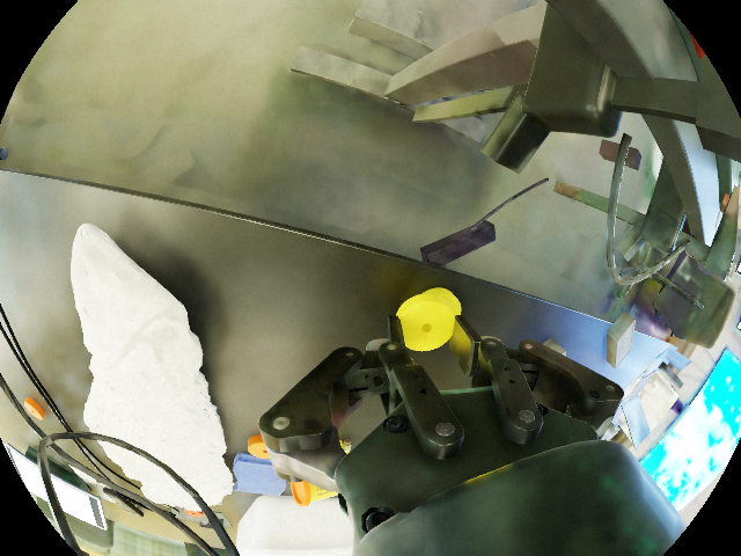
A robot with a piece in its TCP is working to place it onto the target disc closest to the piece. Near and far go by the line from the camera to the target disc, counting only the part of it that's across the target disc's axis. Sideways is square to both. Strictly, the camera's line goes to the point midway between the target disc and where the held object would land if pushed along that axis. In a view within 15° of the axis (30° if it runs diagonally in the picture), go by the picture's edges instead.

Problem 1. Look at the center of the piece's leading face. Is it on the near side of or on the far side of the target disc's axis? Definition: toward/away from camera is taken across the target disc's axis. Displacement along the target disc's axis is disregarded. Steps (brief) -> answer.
Leading end at (423, 318), target disc at (438, 318)
Gap along the axis ≈ 6.9 mm
Pushed straight on, it lands at (419, 312)
Its miss has a component of 15.6 px to the near side
Scale that way ≈ 1.08 px/mm
Offset = 15.6 / 1.08 = 14.4 mm
Answer: Near side

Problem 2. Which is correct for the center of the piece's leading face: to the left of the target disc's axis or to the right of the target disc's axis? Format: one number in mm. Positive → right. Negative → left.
-8.2

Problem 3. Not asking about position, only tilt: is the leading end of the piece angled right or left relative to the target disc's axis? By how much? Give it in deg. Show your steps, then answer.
Leading end at (423, 318)
10 mm back along its center line: (426, 327)
If it were straight, that would be at (430, 328)
The difference has a component of 2.4 px left
At about 1.67 px/mm, that's 2.4 / 1.67 = 1.4 mm
Its tail end leans asin(1.4 / 10) = 8° that way, so its leading end points right
Answer: 8 deg right

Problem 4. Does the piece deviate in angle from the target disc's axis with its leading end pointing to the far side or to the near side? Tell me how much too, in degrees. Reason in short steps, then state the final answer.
Leading end at (423, 318)
10 mm back along its center line: (426, 327)
If it were straight, that would be at (430, 328)
The difference has a component of 2.2 px to the near side
At about 1.15 px/mm, that's 2.2 / 1.15 = 1.9 mm
Its tail end leans asin(1.9 / 10) = 11° that way, so its leading end points to the far side
Answer: 11 deg to the far side
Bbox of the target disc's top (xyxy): [414, 295, 461, 338]
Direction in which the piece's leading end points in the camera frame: [-0.01, -0.41, 0.91]
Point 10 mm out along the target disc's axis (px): (445, 326)
